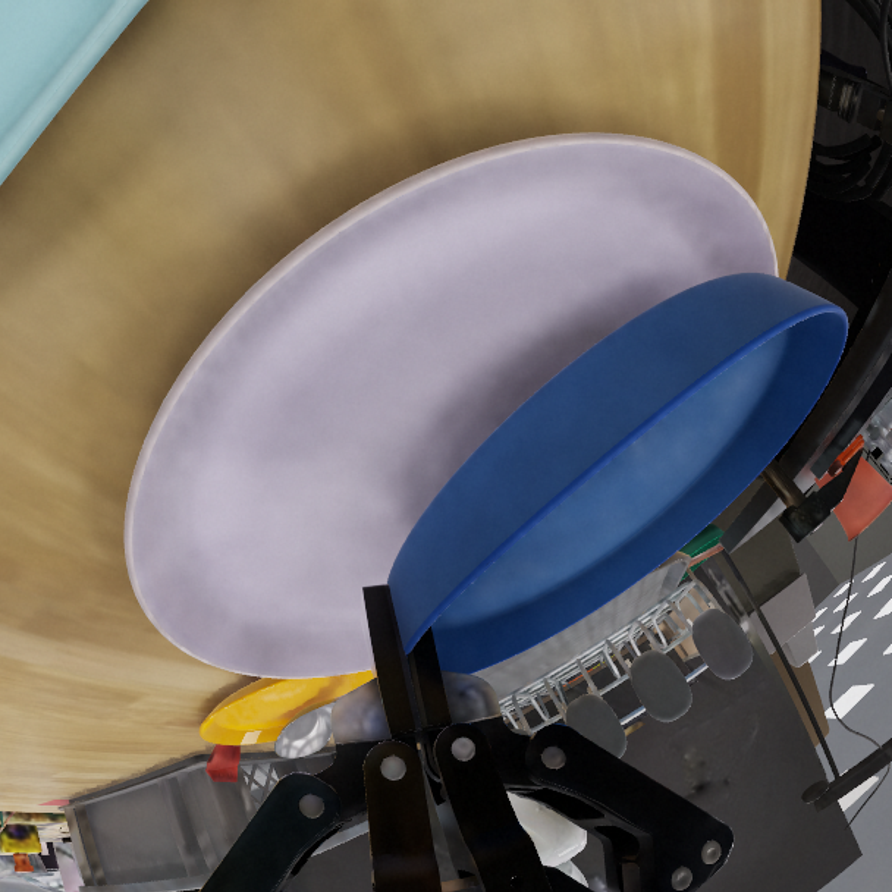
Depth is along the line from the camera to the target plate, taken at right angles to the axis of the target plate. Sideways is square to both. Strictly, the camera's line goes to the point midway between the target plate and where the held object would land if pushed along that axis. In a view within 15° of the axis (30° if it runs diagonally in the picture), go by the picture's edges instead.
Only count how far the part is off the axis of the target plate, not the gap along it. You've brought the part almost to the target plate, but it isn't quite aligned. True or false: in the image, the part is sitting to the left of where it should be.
False
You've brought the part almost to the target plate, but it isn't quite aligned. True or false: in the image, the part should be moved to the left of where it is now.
True
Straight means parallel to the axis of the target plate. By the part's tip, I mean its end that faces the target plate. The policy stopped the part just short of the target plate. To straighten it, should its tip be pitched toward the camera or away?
Its tip should be pitched away from the camera.
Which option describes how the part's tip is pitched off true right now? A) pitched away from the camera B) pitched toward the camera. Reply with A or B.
B
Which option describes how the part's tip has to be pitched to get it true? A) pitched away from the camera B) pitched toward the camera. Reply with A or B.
A
